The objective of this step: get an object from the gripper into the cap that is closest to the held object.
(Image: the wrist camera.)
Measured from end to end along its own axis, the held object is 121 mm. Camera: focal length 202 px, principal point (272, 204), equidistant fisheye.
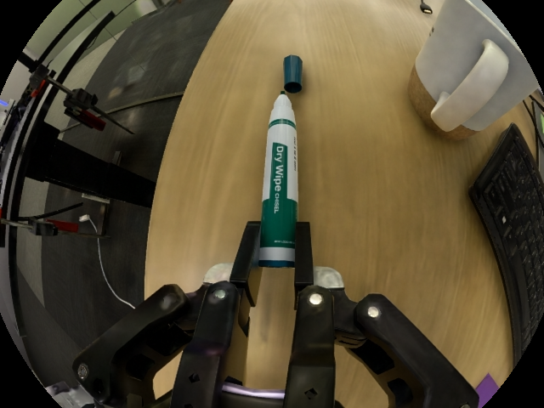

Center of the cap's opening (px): (292, 87)
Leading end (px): (283, 92)
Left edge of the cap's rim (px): (284, 87)
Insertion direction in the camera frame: [0.05, -0.98, 0.18]
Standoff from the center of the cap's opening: 11.5 mm
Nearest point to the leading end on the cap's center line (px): (292, 98)
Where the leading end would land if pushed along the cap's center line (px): (283, 81)

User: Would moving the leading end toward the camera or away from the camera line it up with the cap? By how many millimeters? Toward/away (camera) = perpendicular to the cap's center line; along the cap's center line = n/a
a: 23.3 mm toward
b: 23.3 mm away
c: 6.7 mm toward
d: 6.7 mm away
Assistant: d

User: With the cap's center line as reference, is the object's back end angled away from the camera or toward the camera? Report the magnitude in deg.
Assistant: Toward, 9.1°

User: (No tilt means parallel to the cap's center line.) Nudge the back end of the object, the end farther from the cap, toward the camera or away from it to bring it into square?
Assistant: Away from it
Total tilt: 9.1°
